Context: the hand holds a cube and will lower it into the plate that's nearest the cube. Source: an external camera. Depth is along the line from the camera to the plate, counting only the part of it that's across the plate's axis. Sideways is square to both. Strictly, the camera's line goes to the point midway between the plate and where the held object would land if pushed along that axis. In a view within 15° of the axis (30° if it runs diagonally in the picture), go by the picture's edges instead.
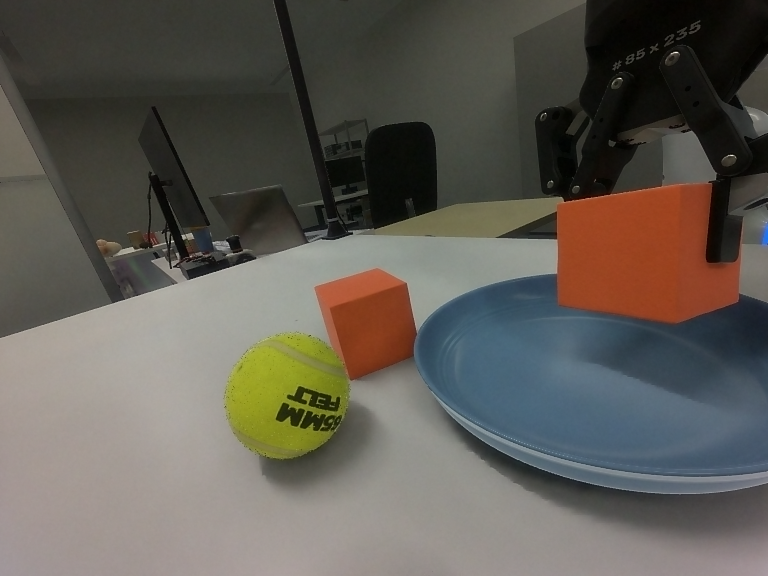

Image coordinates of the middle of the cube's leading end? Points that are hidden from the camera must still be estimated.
(641, 304)

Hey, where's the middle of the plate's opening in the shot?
(579, 328)

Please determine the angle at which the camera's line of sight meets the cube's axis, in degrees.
78°

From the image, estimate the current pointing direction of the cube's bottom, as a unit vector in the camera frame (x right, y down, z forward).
[0.09, 0.99, 0.14]

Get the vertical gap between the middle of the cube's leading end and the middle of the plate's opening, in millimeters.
11 mm

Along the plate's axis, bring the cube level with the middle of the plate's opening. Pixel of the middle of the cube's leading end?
(640, 321)

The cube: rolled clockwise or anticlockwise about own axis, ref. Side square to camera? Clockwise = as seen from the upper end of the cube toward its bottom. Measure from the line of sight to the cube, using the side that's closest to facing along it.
clockwise

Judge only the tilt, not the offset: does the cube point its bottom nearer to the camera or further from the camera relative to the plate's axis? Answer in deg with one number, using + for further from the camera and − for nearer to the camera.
-12

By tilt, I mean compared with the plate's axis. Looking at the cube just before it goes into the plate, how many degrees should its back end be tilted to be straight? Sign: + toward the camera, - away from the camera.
+12°

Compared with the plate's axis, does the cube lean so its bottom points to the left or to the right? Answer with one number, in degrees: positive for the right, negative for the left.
1

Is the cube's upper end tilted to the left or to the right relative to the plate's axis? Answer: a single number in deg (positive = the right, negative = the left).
-1

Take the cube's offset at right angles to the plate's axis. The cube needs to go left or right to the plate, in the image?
Left

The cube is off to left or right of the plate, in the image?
Right
